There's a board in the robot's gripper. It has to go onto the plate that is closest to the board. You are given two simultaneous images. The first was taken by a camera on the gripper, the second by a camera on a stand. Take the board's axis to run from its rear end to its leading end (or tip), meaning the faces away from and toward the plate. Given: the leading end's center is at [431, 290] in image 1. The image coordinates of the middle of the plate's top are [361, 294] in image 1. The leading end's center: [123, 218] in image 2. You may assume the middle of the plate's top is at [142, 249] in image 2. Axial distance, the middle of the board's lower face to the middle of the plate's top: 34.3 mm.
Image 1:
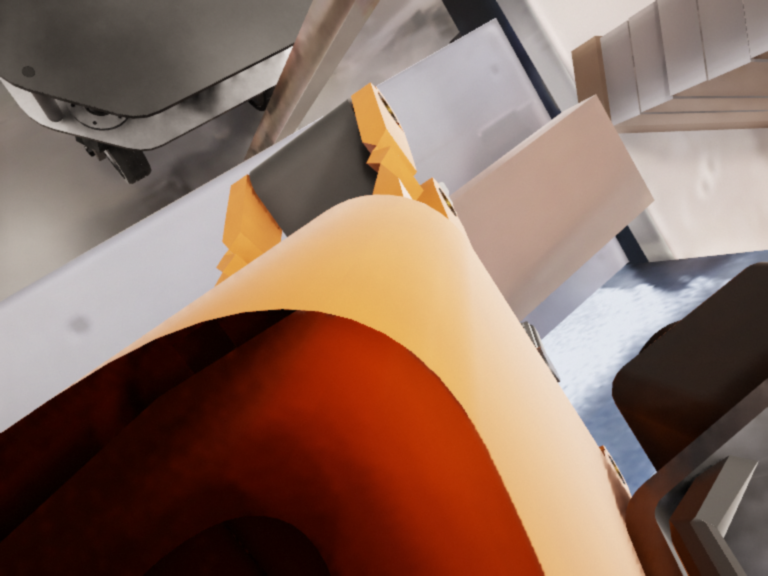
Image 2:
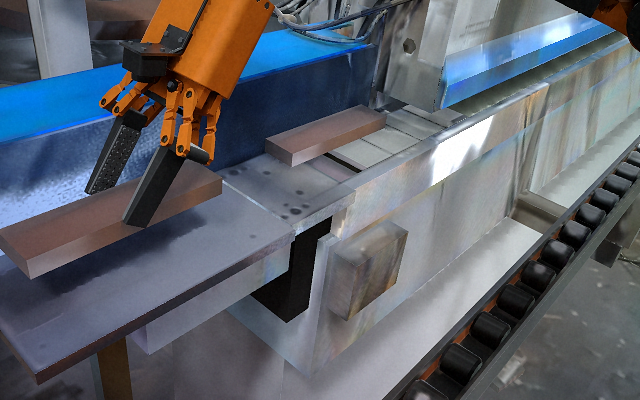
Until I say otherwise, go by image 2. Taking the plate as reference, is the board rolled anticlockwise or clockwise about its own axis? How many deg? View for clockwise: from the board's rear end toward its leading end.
anticlockwise, 1 degree
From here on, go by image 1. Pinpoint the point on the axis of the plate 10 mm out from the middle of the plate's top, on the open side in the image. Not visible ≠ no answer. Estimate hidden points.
[370, 293]
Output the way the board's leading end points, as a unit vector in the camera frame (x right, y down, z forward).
[-0.36, 0.04, 0.93]
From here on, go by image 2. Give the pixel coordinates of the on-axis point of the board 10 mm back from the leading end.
[122, 208]
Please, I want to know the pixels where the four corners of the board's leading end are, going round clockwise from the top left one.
[0, 249], [190, 173], [222, 193], [30, 279]
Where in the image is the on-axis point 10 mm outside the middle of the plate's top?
[142, 240]
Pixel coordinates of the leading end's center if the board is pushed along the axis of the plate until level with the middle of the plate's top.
[126, 250]
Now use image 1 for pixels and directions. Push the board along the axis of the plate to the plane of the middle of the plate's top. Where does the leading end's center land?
[393, 293]
